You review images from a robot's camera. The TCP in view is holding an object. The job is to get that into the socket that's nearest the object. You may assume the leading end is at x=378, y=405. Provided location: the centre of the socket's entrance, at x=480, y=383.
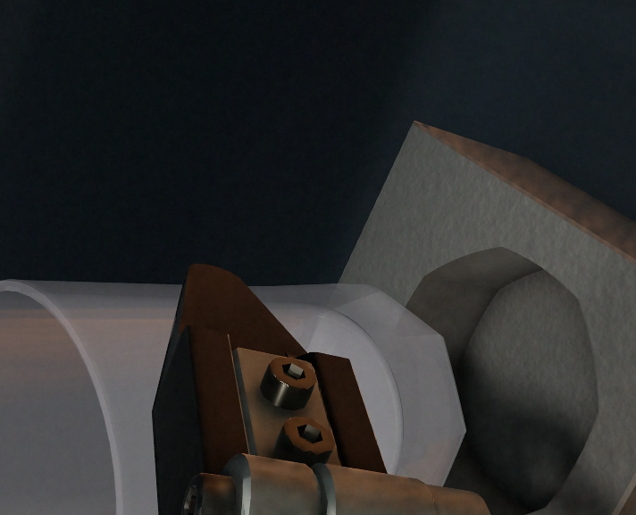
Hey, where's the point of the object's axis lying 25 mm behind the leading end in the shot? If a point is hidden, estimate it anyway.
x=273, y=425
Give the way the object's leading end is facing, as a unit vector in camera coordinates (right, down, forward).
[0.68, -0.03, 0.73]
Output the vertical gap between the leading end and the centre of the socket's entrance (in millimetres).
3.1
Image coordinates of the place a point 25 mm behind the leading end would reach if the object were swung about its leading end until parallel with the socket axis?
x=271, y=400
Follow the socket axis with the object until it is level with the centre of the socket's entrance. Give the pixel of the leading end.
x=390, y=405
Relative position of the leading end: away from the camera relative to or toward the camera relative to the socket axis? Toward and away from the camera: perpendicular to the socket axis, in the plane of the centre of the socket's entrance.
away
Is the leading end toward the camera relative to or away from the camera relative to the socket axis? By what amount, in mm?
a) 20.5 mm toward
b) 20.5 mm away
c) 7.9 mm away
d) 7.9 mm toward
b
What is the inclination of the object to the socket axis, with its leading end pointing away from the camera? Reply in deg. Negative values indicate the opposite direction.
0.9
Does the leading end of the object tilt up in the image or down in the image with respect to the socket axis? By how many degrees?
9.2° up
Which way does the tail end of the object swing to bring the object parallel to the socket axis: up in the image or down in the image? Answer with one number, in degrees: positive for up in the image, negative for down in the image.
9.2
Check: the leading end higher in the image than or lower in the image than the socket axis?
lower
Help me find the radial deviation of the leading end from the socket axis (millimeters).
21.0
